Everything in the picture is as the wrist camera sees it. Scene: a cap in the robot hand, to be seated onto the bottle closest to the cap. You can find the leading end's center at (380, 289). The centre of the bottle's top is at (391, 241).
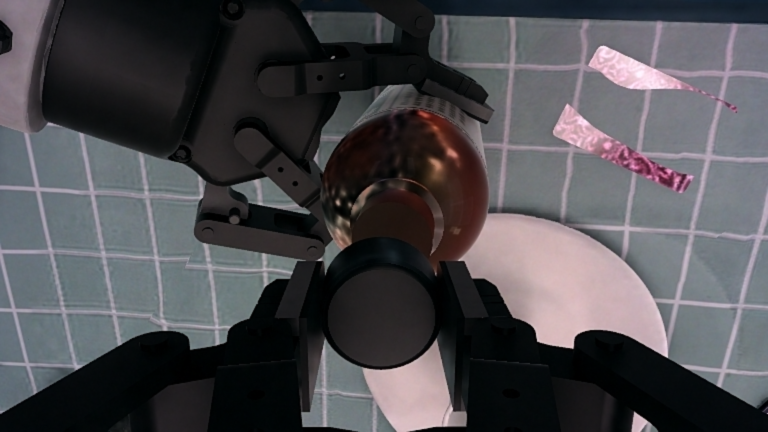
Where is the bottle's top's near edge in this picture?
(402, 203)
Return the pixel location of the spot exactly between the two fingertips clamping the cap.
(380, 304)
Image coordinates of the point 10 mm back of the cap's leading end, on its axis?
(381, 306)
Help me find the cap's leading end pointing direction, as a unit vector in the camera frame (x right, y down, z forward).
[-0.02, -0.31, 0.95]
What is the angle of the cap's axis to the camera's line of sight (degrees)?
25
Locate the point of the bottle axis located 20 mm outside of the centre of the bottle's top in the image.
(384, 268)
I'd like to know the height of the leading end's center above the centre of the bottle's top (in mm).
25
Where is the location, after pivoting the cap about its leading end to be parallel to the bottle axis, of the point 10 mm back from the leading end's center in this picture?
(375, 307)
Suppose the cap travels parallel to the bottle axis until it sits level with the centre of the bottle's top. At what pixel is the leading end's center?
(390, 253)
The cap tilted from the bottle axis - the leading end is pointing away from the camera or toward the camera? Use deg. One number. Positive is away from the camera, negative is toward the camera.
3
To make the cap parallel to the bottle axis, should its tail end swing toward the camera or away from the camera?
Away
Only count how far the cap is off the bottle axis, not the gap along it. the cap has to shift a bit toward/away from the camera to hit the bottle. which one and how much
toward, 4 mm
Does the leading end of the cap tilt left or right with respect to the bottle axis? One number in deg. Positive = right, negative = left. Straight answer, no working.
-7
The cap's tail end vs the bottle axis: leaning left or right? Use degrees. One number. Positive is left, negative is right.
-7
